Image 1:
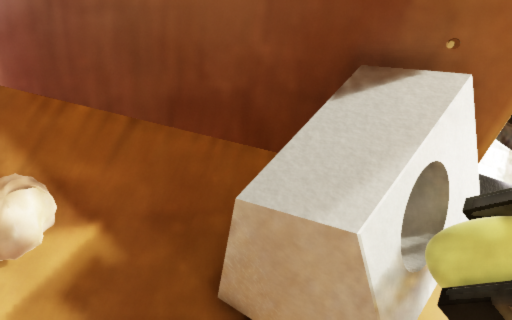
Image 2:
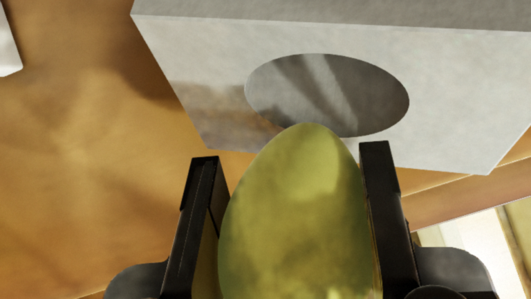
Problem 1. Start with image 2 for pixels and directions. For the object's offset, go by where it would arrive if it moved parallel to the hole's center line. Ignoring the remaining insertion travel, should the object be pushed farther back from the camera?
No.
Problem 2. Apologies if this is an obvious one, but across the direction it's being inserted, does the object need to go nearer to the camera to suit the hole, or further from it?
nearer
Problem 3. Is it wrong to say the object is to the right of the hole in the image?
Yes
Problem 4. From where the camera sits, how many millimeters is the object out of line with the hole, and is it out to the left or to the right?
2.3 mm, to the left
